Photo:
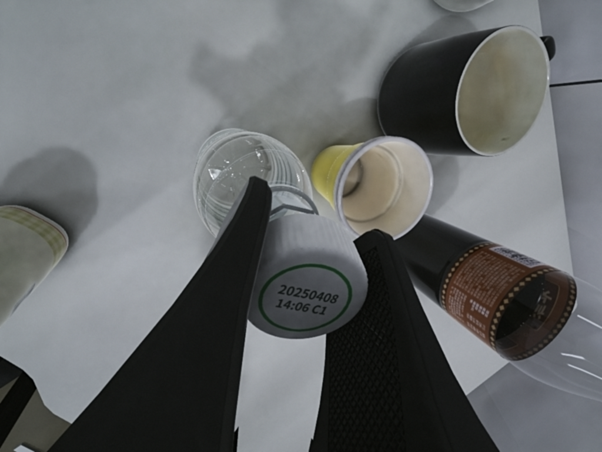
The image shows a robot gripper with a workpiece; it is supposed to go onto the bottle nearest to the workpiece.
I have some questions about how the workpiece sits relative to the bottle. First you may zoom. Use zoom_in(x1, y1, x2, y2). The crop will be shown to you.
zoom_in(220, 180, 380, 340)
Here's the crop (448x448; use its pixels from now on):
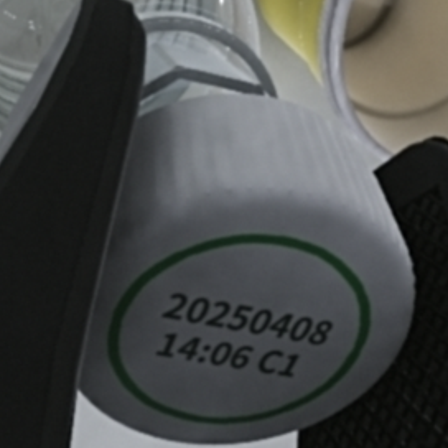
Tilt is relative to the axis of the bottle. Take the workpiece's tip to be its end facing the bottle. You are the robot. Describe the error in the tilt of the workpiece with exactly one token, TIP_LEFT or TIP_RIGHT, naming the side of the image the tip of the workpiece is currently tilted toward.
TIP_RIGHT
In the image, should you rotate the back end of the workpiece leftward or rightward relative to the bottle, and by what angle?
Rightward, 10.2°
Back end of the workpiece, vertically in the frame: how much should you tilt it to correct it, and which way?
12.6°, up
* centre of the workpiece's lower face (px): (221, 228)
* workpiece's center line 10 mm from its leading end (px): (234, 300)
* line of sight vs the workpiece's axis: 40.0°
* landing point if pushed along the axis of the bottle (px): (186, 176)
